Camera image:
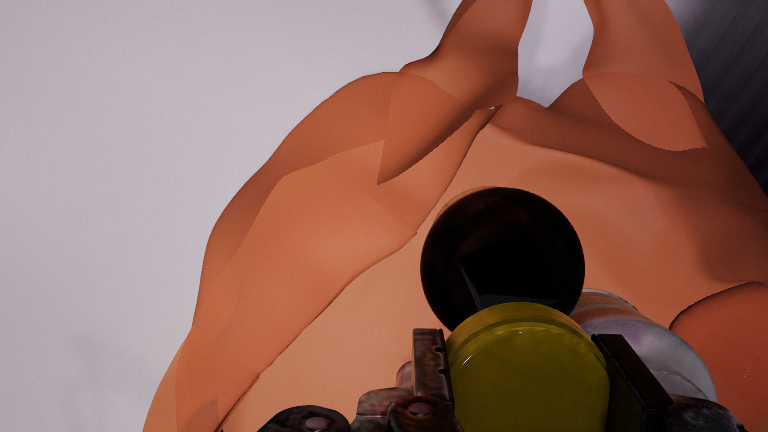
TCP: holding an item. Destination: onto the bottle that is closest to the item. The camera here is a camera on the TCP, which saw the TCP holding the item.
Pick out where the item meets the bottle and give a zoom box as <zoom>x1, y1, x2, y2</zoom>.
<zoom>370, 52, 750, 432</zoom>
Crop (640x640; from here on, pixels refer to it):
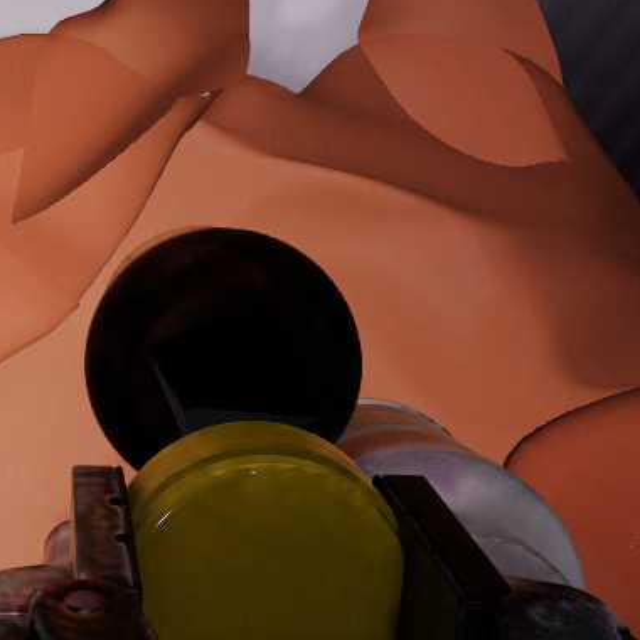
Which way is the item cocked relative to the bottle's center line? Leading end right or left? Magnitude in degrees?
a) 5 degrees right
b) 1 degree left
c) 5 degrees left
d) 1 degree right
c
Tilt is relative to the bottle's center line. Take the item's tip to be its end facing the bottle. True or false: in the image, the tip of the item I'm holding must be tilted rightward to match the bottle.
True
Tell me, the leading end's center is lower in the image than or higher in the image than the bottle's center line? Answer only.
lower
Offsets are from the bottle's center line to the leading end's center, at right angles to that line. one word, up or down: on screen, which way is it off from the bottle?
down
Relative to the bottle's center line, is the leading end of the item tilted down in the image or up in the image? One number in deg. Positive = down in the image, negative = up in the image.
-12
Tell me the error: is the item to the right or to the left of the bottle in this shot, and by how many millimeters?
To the right, 0.6 millimeters
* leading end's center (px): [246, 551]
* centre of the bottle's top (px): [233, 386]
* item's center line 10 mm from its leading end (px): [259, 586]
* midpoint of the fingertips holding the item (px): [240, 532]
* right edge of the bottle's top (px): [336, 387]
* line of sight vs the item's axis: 29 degrees
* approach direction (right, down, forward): [0.10, -0.05, 0.99]
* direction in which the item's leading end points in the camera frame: [0.02, -0.25, 0.97]
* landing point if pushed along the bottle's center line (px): [236, 519]
